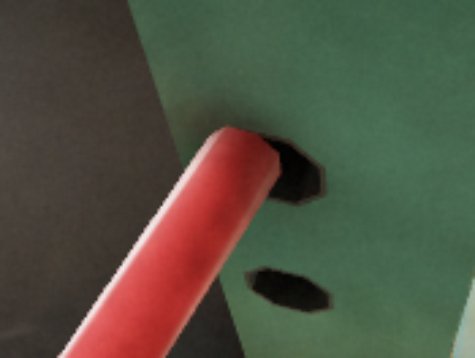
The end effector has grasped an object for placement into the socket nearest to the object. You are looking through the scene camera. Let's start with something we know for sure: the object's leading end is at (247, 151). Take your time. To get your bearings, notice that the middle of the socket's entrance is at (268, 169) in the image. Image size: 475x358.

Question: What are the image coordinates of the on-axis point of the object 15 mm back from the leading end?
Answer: (188, 255)

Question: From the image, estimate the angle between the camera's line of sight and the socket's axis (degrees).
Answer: 60

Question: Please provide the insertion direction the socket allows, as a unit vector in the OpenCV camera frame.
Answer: [0.27, -0.89, 0.35]

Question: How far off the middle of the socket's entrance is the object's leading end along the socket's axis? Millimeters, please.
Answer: 1.1 mm

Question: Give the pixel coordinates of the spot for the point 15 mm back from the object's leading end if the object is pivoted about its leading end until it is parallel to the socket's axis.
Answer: (207, 262)

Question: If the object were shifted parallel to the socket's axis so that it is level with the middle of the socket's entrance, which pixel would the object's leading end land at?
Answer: (250, 143)

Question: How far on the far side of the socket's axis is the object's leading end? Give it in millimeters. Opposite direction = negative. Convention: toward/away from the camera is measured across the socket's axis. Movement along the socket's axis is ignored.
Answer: -4.1

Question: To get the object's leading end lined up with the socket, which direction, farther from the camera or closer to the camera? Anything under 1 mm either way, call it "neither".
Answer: Farther

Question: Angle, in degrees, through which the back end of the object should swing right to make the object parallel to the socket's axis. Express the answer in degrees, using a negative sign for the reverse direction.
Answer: +8

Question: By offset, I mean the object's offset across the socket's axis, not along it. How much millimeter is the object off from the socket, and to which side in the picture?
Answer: 3.1 mm to the left
